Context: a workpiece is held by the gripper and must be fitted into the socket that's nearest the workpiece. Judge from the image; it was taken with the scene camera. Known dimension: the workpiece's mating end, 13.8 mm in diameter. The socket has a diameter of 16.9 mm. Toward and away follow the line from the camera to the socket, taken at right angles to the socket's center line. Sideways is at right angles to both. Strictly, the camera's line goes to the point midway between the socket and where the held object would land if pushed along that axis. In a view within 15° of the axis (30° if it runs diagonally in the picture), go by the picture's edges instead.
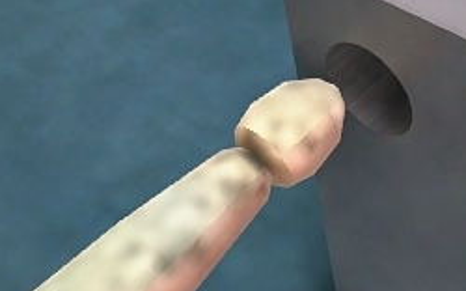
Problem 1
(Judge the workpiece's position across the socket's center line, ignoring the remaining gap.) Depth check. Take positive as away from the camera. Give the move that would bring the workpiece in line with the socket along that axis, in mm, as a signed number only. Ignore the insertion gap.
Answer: -5.1
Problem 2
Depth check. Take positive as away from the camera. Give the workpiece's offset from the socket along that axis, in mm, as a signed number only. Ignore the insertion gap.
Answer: +5.1
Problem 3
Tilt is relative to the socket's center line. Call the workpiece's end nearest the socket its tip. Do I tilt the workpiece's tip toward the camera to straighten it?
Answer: No.
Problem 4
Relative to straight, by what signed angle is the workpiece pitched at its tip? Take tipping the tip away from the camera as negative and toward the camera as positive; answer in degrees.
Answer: +4°
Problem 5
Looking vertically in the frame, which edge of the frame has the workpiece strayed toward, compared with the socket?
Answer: The top edge
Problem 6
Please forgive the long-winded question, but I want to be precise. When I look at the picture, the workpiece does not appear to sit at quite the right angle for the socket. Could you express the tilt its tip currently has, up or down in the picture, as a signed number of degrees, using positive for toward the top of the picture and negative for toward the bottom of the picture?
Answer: +3°
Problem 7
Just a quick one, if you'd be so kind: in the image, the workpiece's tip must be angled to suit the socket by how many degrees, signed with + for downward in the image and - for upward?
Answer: +3°
